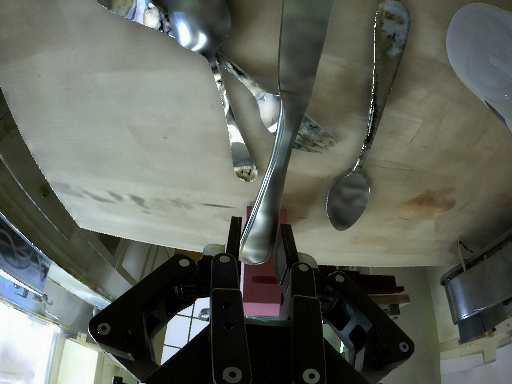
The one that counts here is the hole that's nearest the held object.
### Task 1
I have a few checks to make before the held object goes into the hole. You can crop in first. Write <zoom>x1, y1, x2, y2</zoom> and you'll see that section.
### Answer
<zoom>160, 150, 320, 310</zoom>
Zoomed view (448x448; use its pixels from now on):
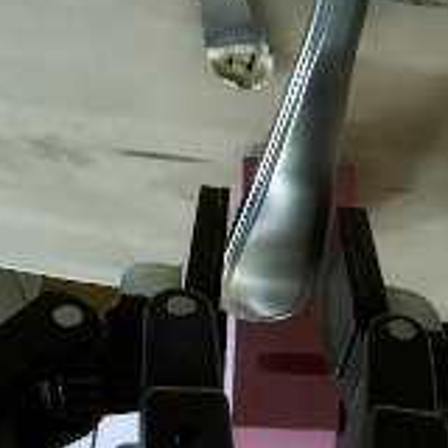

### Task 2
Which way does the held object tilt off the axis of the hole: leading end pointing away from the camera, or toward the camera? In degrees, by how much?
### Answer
toward, 10 deg

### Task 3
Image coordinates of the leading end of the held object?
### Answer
(255, 316)

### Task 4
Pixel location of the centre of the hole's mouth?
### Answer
(300, 363)

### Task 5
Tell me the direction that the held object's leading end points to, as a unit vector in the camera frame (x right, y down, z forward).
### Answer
[-0.16, 0.76, 0.63]

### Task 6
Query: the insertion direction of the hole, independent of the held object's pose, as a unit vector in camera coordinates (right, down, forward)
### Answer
[-0.11, 0.64, 0.76]

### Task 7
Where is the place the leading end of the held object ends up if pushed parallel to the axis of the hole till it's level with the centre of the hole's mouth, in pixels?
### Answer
(248, 345)

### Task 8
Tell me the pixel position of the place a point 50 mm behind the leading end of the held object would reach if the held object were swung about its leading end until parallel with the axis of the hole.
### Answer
(279, 221)

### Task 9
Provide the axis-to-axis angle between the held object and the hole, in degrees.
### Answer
10 deg
